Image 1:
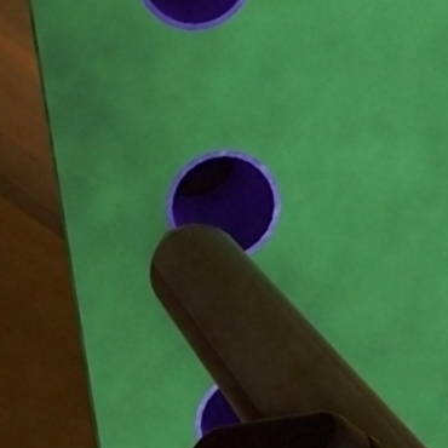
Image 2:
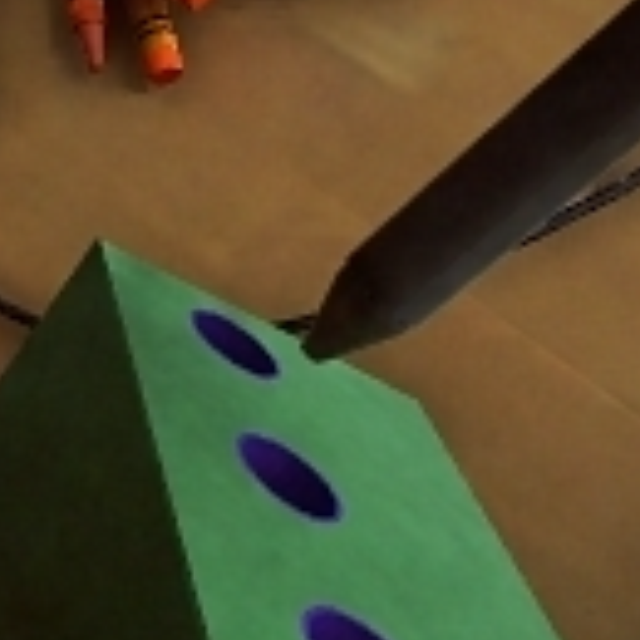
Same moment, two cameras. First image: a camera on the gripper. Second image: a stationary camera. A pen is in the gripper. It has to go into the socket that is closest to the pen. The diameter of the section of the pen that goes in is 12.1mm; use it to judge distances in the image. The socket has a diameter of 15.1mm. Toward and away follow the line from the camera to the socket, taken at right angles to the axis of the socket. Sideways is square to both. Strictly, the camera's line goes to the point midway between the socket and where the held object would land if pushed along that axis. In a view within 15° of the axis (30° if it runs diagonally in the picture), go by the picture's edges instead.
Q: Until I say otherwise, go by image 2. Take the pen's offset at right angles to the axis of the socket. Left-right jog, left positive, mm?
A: -8.4 mm

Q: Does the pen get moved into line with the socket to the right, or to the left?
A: right

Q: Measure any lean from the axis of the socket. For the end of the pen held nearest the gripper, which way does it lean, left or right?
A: right
